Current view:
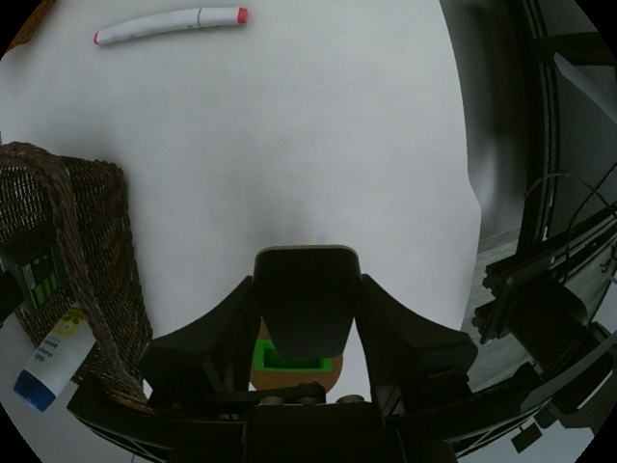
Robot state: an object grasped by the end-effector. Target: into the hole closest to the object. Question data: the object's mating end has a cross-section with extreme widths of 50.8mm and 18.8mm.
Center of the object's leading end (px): (310, 348)
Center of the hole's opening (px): (293, 356)
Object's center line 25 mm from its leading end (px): (309, 337)
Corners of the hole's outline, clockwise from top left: (262, 342), (323, 344), (324, 368), (261, 367)
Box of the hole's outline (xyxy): [261, 342, 324, 368]
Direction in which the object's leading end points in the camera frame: [0.02, 0.74, 0.67]

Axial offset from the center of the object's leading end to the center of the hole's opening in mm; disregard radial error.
Can't tell exactly when looking along the axis: about 12 to 35 mm. A look from the side would settle it.
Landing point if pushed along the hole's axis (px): (306, 356)
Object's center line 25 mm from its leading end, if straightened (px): (314, 340)

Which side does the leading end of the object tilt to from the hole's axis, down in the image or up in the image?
Down

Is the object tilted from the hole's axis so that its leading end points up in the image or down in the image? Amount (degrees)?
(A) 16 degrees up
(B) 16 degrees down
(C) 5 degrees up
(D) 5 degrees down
D

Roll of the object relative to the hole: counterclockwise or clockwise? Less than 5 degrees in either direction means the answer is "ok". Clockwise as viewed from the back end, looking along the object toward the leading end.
ok

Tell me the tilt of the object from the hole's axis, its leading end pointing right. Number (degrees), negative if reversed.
8

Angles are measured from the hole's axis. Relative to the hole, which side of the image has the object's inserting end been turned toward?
Right
